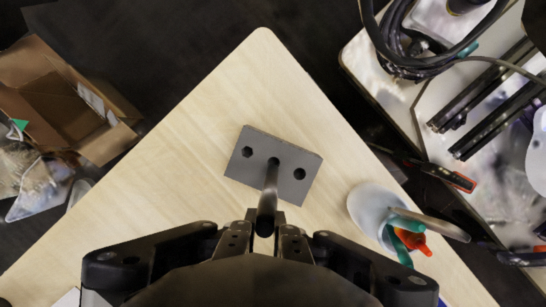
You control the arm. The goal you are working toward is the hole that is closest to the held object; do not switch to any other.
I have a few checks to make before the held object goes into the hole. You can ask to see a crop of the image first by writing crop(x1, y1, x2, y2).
crop(230, 120, 330, 220)
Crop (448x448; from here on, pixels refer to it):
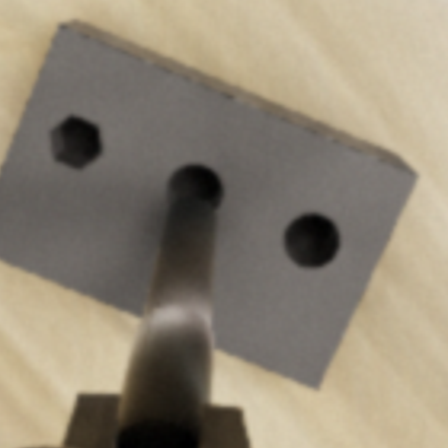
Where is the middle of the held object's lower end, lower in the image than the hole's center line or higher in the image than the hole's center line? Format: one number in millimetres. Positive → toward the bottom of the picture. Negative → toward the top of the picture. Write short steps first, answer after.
Leading end at (191, 219), hole at (194, 192)
Gap along the axis ≈ 5.1 mm
Pushed straight in, it lands at (191, 215)
Its miss has a component of 23.8 px toward the bottom of the picture
Scale that way ≈ 3.38 px/mm
Offset = 23.8 / 3.38 = 7.0 mm
Final answer: 7.0
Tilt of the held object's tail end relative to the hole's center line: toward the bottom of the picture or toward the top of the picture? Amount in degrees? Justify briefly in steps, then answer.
Leading end at (191, 219)
50 mm back along its center line: (181, 287)
If it were straight, that would be at (186, 267)
The difference has a component of 19.9 px toward the bottom of the picture
At about 4.06 px/mm, that's 19.9 / 4.06 = 4.9 mm
Its tail end leans asin(4.9 / 50) = 6° that way, so its leading end points toward the top of the picture
Final answer: 6° down
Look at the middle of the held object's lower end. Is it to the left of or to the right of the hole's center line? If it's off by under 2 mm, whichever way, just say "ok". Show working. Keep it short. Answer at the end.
Leading end at (191, 219), hole at (194, 192)
Gap along the axis ≈ 5.1 mm
Pushed straight in, it lands at (191, 215)
Its miss has a component of 2.8 px to the left
Scale that way ≈ 3.47 px/mm
Offset = 2.8 / 3.47 = 0.8 mm
Final answer: ok
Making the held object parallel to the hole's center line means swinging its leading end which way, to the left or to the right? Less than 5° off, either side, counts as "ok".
ok
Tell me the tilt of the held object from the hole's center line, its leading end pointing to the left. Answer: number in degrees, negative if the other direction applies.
-1
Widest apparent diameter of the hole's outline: 57 px
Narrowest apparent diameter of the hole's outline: 56 px
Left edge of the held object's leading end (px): (164, 219)
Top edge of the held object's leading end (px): (191, 194)
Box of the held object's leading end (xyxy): [164, 194, 217, 244]
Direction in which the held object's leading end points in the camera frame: [0.04, -0.25, 0.97]
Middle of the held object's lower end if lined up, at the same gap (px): (194, 195)
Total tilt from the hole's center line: 6°
